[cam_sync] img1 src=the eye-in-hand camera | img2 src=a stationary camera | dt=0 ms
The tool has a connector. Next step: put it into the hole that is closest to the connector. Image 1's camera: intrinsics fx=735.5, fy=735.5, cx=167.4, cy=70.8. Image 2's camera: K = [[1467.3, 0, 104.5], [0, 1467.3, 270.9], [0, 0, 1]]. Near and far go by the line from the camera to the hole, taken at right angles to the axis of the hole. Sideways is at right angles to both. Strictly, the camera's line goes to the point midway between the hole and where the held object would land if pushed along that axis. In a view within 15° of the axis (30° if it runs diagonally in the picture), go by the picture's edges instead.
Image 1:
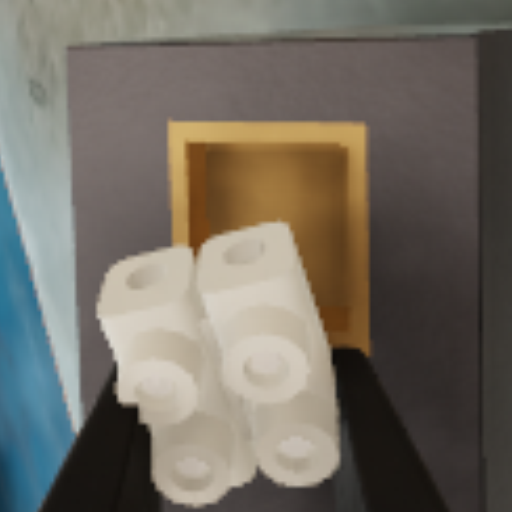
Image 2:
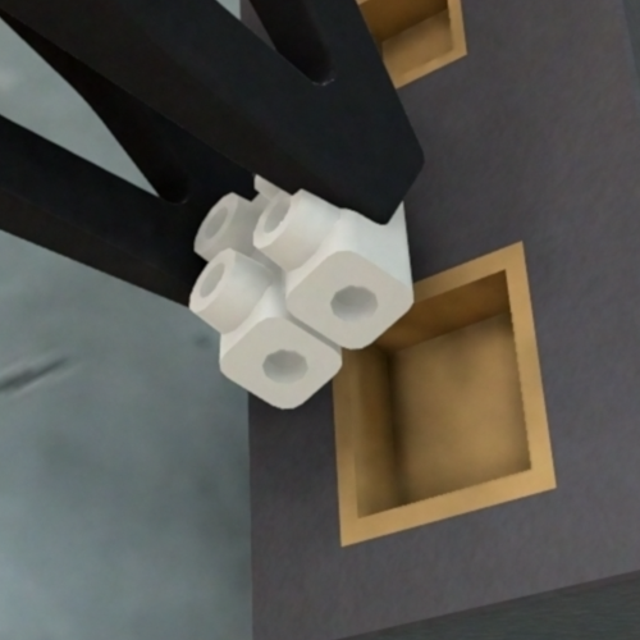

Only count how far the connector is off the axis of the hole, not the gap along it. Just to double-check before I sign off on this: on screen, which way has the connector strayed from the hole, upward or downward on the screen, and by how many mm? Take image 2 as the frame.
Upward, 4.8 mm
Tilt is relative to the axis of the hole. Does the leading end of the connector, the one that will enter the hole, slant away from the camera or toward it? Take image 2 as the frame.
toward
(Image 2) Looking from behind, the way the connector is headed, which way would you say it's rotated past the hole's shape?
Counterclockwise.
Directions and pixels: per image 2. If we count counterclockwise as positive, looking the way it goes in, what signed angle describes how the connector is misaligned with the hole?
13.6°
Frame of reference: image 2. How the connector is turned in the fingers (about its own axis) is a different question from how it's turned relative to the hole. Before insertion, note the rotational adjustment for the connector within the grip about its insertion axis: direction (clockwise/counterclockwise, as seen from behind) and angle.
Clockwise, 14.5°
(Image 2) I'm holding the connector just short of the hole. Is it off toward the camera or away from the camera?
It's off away from the camera.
